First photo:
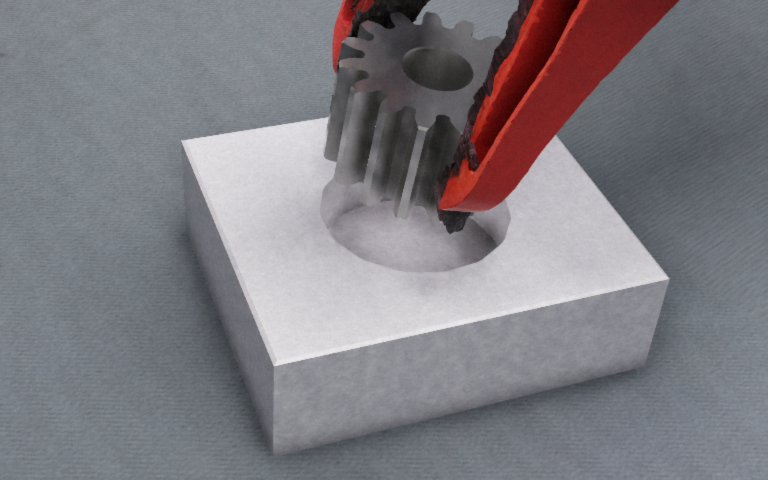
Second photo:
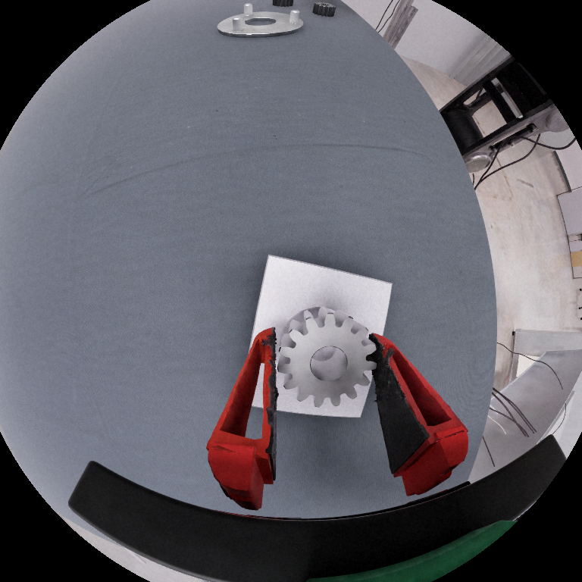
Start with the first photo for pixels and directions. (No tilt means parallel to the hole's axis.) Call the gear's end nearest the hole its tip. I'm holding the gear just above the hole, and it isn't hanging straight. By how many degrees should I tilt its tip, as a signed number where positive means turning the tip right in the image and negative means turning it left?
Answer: 6.3°
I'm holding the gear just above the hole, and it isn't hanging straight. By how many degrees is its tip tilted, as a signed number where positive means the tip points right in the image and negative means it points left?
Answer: -6.3°
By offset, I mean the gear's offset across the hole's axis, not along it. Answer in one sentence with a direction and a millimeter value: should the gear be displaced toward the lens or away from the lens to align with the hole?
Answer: It should be displaced 2.1 mm away from the lens.
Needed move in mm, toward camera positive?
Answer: -2.1 mm
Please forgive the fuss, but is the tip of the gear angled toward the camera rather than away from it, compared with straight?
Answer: No
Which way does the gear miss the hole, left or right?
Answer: left
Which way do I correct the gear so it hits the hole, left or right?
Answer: right
